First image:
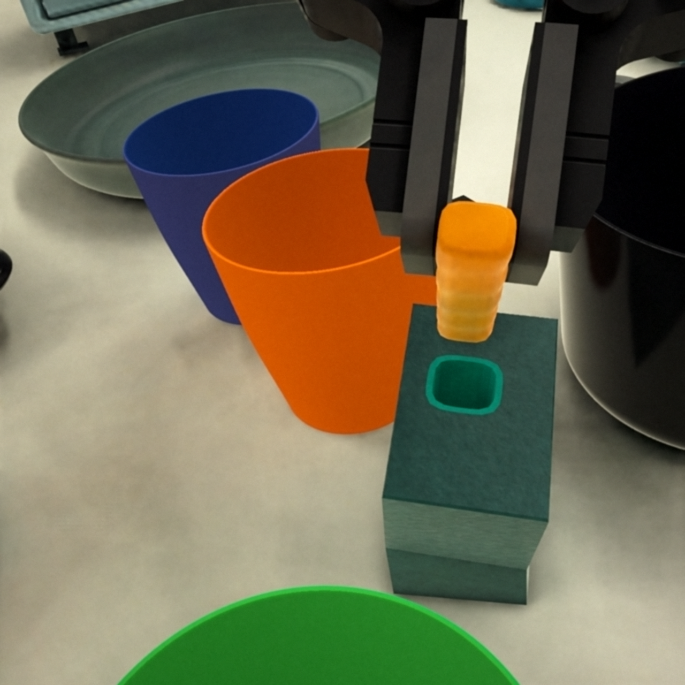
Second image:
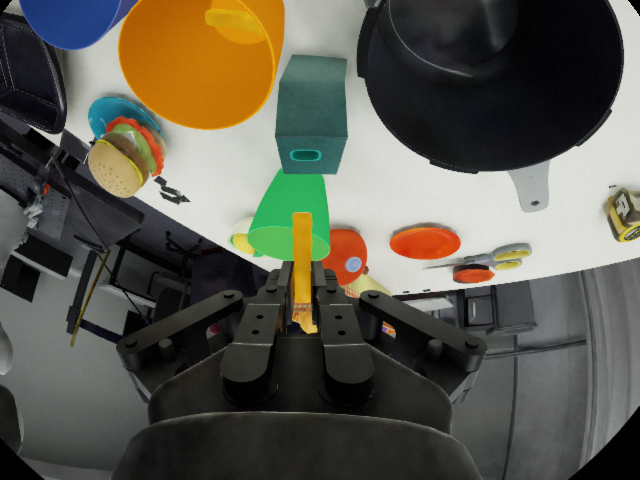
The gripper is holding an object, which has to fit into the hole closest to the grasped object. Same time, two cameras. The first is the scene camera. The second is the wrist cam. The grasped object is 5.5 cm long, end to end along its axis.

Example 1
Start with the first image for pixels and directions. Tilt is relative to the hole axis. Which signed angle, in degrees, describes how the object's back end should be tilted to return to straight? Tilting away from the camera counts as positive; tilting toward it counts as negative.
+19°
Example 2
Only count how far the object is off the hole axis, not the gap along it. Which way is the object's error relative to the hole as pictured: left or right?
Left
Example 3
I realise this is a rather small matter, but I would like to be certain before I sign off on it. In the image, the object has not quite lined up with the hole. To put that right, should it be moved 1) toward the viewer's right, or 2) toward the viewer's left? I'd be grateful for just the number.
1
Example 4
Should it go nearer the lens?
No
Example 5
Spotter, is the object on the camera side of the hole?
Yes
